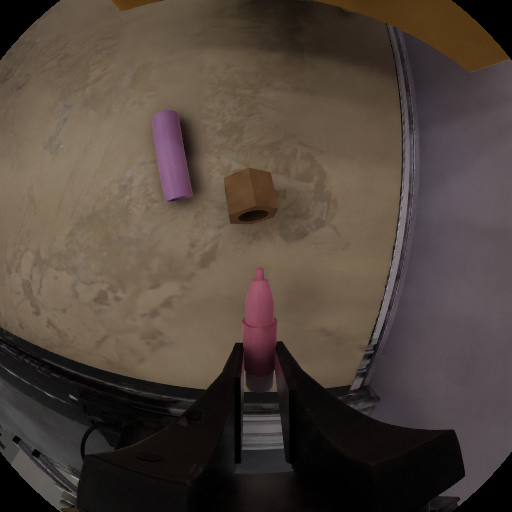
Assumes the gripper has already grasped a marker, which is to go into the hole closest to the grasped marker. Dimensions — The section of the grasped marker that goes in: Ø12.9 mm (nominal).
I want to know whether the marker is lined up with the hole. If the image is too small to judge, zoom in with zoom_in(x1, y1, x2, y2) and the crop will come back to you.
zoom_in(150, 170, 360, 380)
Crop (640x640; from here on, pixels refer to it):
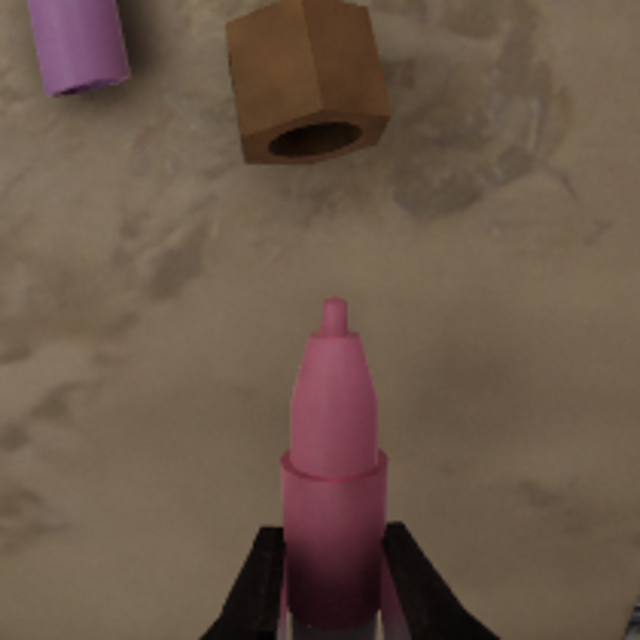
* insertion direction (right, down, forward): [-0.18, -0.97, 0.15]
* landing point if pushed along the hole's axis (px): (307, 146)
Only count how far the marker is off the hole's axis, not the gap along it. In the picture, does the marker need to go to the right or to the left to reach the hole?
It needs to go to the right.
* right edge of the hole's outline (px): (362, 132)
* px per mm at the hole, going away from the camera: 1.8
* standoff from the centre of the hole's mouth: 27.8 mm
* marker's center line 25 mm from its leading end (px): (334, 429)
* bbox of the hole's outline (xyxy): [267, 122, 362, 157]
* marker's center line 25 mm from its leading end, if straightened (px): (360, 436)
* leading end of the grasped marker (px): (334, 295)
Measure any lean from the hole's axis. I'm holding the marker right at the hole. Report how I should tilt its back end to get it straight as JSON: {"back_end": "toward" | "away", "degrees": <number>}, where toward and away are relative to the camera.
{"back_end": "toward", "degrees": 15.2}
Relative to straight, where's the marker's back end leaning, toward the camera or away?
It's leaning away from the camera.
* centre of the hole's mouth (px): (315, 140)
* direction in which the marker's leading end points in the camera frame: [0.00, -0.99, -0.12]
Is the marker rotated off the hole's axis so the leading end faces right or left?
right
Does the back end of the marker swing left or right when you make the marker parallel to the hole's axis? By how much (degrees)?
10.3° right
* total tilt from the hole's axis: 18.3°
